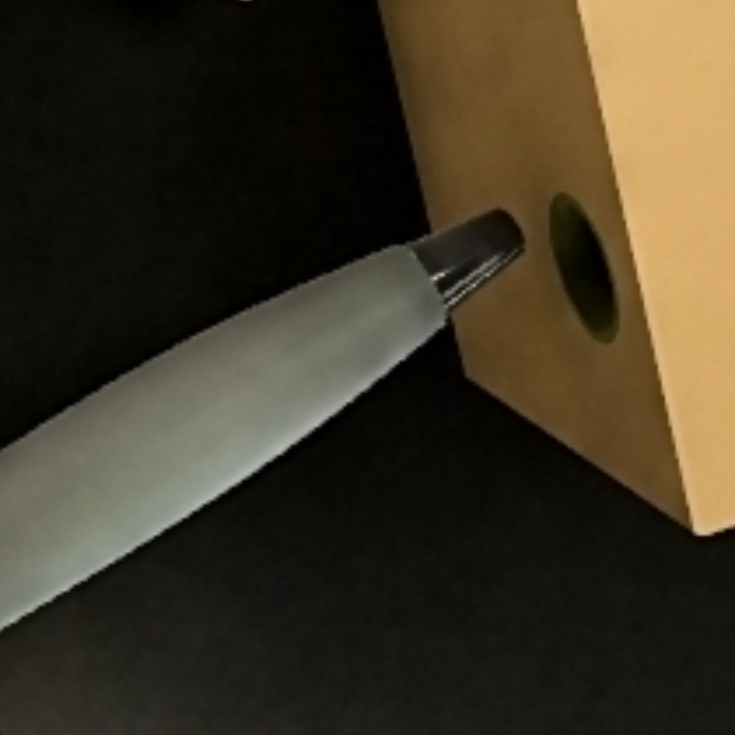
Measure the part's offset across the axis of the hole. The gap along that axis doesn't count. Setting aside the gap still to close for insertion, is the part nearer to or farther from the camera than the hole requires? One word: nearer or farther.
farther

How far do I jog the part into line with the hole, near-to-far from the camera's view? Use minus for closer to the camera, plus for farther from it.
-4.6 mm

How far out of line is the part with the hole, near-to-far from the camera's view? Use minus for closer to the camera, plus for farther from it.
+4.6 mm

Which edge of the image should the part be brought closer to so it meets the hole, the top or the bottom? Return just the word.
bottom

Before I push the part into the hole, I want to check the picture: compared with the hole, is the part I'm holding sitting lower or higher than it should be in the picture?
higher

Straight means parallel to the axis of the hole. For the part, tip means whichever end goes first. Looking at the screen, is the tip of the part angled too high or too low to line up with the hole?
Too high

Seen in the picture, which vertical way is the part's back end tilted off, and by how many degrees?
Down, 14°

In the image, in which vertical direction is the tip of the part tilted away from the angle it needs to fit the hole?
Up
